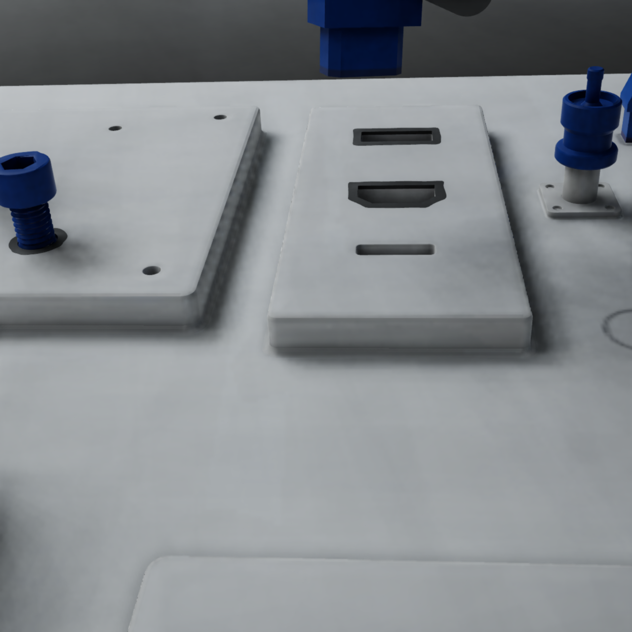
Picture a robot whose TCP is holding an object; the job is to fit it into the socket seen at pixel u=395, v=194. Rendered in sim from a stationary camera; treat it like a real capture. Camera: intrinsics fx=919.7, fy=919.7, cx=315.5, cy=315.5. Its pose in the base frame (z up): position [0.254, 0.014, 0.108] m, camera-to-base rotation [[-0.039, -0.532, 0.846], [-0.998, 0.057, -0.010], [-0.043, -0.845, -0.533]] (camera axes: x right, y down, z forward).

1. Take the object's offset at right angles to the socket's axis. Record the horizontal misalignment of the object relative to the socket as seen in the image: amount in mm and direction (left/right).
7.4 mm left
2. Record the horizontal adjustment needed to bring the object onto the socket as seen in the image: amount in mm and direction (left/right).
7.4 mm right
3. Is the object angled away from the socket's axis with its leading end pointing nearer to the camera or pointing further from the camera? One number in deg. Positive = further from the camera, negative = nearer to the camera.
-9
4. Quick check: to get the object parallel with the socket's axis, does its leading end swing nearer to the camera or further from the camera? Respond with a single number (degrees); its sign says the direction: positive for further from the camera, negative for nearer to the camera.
+9
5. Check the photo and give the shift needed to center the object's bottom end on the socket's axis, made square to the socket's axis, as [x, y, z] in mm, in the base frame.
[6.7, -8.0, 0.0]
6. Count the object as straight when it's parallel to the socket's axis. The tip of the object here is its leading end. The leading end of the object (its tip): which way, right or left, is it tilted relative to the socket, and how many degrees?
Left, 3°
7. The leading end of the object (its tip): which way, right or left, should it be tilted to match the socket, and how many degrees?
Right, 3°
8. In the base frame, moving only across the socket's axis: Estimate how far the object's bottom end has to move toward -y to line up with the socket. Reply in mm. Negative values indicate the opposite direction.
+8.0
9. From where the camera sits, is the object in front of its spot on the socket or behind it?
in front
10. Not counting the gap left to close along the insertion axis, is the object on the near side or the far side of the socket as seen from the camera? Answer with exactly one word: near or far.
near
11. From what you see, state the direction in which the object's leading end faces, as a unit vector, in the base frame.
[-0.15, 0.06, -0.99]
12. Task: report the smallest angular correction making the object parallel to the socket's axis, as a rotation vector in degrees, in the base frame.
[-3, -9, 0]
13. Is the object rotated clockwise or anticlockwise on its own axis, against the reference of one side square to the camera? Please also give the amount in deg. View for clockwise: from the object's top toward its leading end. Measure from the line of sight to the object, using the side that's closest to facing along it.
21° anticlockwise
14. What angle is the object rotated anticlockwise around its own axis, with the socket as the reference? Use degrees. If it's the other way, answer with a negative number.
+22
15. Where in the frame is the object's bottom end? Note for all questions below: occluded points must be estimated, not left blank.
(362, 73)
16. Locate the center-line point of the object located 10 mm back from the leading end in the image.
(363, 24)
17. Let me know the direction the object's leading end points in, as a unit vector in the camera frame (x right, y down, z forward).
[-0.01, 0.92, 0.40]
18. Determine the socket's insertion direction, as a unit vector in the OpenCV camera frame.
[0.04, 0.85, 0.53]
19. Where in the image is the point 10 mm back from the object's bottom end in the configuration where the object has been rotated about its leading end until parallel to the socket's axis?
(361, 25)
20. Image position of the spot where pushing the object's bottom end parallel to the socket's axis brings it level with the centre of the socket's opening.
(364, 208)
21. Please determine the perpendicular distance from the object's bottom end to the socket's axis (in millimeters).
10.4
